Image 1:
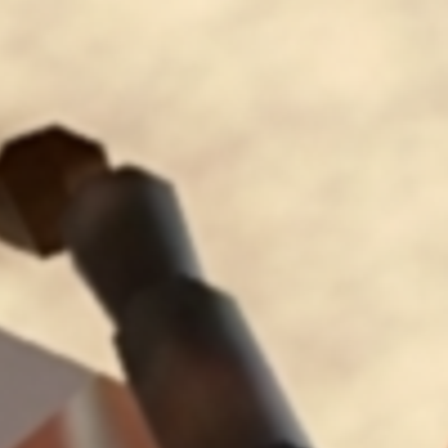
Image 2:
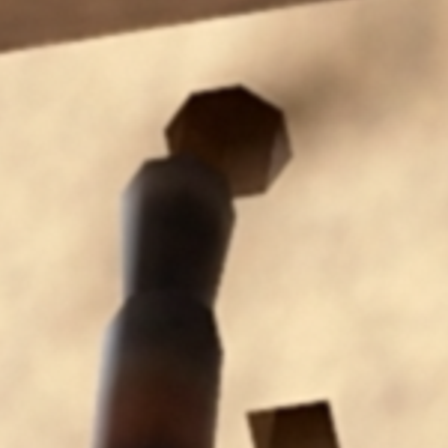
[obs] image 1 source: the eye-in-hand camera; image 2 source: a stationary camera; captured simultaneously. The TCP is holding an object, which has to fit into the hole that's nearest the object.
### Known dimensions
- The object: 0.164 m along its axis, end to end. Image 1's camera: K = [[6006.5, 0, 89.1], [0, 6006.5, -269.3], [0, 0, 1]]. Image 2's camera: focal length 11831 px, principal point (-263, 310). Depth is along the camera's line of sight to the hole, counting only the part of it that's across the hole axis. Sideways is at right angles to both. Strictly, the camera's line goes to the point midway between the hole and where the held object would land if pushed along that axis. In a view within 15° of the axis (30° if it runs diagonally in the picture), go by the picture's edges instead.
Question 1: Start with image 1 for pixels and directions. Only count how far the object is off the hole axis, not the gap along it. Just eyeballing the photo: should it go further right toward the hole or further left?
It should go further left.
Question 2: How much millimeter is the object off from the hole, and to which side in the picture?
3 mm to the right
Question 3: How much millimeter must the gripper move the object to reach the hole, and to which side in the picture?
3 mm to the left
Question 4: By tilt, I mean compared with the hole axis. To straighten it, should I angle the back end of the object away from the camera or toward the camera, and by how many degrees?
Away from the camera, 2 degrees
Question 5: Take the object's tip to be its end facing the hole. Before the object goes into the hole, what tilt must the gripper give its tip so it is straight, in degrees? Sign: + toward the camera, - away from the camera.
+2°
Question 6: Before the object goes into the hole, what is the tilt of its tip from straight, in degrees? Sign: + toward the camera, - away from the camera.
-2°
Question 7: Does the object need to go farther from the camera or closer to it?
Closer to the camera, by 2 mm.
